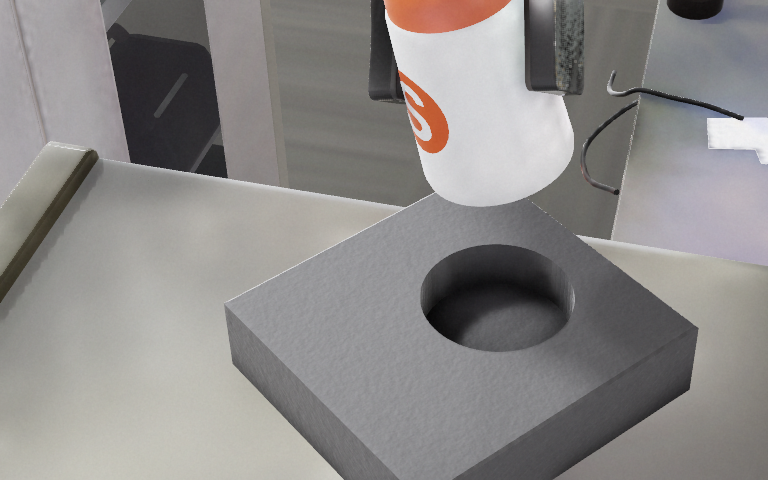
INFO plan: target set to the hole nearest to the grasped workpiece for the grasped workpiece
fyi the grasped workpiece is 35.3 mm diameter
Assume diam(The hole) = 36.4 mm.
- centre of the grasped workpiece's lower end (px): [500, 158]
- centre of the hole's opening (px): [497, 296]
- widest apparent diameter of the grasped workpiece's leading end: 152 px
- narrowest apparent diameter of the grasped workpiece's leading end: 90 px
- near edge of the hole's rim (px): [495, 351]
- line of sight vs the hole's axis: 46°
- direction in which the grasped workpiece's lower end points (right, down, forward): [0.27, 0.74, 0.62]
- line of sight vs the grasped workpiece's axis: 53°
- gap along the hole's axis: 29 mm
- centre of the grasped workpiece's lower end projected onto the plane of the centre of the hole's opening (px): [497, 252]
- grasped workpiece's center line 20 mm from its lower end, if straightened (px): [501, 88]
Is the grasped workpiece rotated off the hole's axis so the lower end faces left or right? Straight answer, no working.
right
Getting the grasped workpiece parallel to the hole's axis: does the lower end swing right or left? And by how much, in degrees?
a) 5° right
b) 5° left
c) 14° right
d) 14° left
d
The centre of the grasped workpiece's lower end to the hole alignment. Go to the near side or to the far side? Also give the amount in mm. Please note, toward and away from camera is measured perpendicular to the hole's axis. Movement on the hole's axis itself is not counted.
15 mm to the near side
